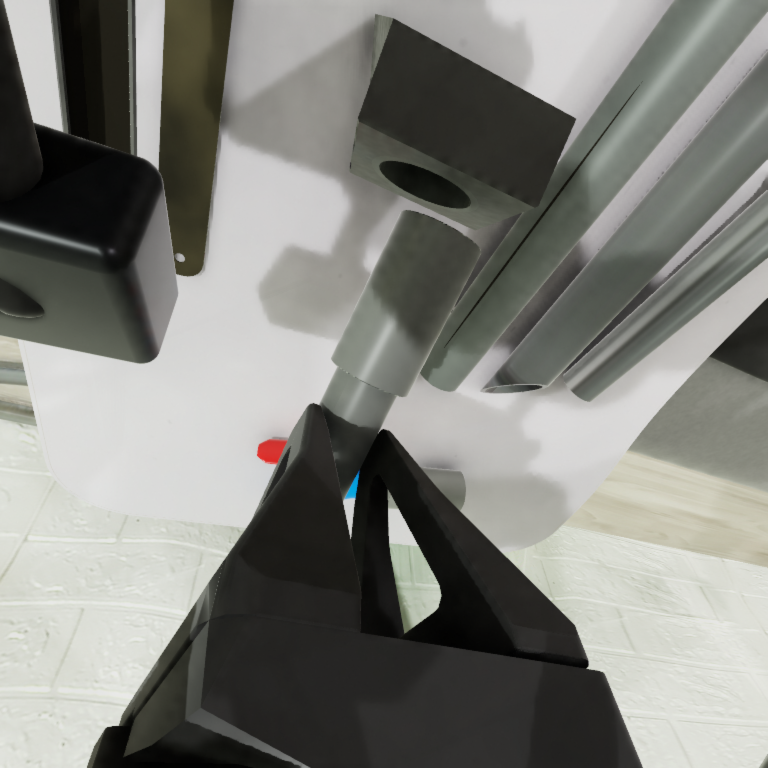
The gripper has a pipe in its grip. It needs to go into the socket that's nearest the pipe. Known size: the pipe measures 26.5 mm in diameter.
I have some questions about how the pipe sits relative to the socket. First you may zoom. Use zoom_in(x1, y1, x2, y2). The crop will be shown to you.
zoom_in(230, 50, 690, 510)
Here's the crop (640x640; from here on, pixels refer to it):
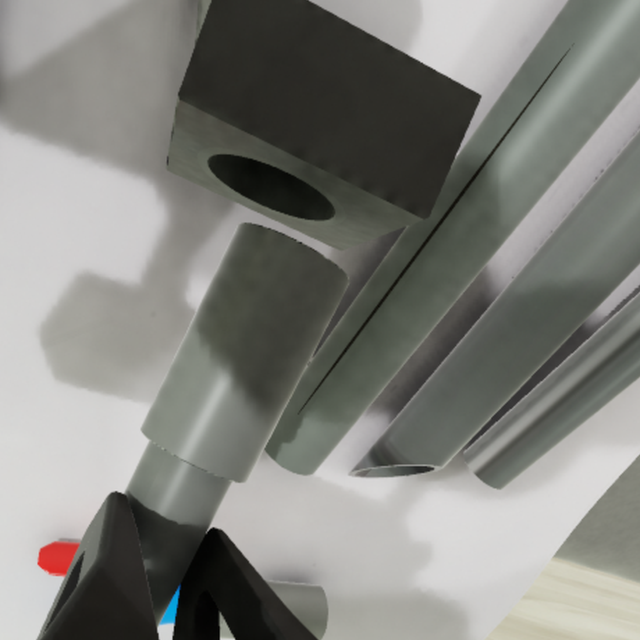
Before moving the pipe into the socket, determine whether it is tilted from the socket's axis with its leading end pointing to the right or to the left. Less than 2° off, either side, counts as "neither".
Right
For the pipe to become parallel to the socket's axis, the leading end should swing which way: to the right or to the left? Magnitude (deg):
Left, 4.7°
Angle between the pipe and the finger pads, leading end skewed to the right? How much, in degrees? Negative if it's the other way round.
0.8
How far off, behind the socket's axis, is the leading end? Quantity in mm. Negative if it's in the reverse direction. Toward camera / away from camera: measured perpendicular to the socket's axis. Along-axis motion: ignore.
-10.2
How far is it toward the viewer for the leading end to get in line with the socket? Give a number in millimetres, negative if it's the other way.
-10.2
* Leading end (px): [293, 254]
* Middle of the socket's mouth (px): [271, 189]
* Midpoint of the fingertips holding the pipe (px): [156, 528]
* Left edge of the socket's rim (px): [207, 162]
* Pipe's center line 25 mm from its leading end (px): [240, 361]
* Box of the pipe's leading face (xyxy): [237, 222, 350, 284]
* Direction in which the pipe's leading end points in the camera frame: [0.45, -0.88, -0.15]
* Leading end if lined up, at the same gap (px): [249, 246]
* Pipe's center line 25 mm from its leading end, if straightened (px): [248, 365]
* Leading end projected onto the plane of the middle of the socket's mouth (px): [318, 194]
